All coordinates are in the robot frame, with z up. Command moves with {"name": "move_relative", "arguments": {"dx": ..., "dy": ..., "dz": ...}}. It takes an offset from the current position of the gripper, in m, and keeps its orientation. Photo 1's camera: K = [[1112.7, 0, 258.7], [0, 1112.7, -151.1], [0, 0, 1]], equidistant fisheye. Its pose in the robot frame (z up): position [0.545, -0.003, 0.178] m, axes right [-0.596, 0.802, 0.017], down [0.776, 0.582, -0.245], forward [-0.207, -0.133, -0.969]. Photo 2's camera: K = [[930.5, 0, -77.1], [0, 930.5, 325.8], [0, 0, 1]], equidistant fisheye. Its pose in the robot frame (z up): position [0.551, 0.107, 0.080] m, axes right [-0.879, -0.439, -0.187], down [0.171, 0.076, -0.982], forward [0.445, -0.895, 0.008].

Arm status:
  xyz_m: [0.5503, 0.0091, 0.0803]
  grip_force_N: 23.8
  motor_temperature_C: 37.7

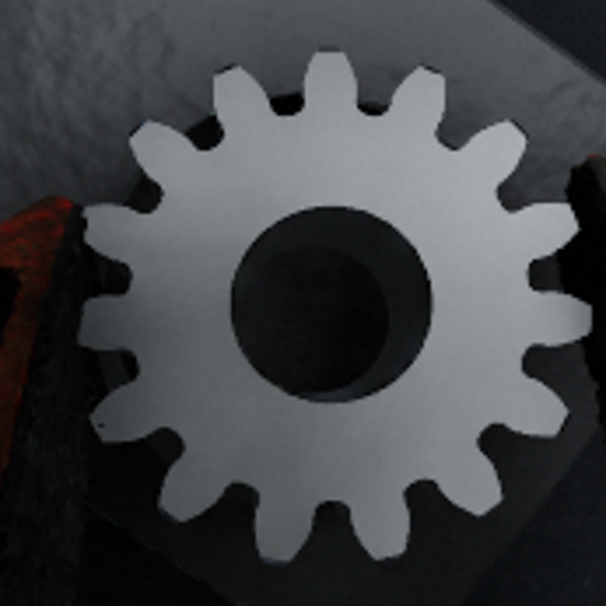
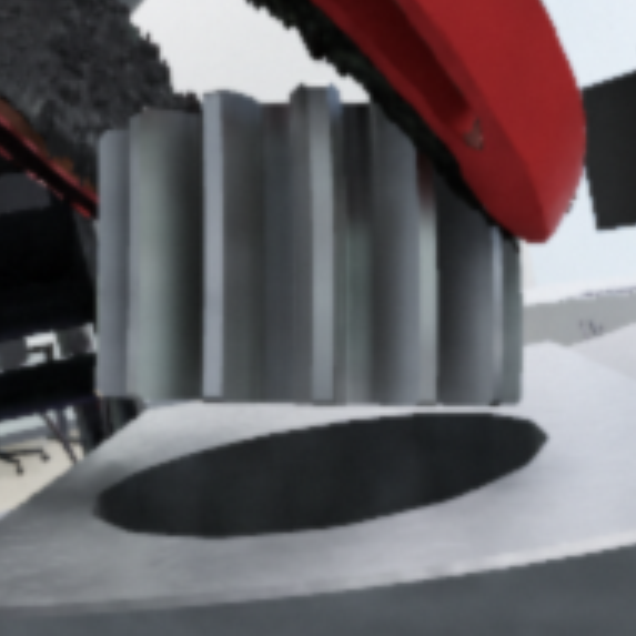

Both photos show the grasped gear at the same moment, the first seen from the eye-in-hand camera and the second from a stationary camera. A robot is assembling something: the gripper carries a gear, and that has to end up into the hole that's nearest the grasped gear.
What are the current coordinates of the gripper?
[0.5503, 0.0091, 0.0803]
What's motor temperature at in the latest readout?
37.7 C
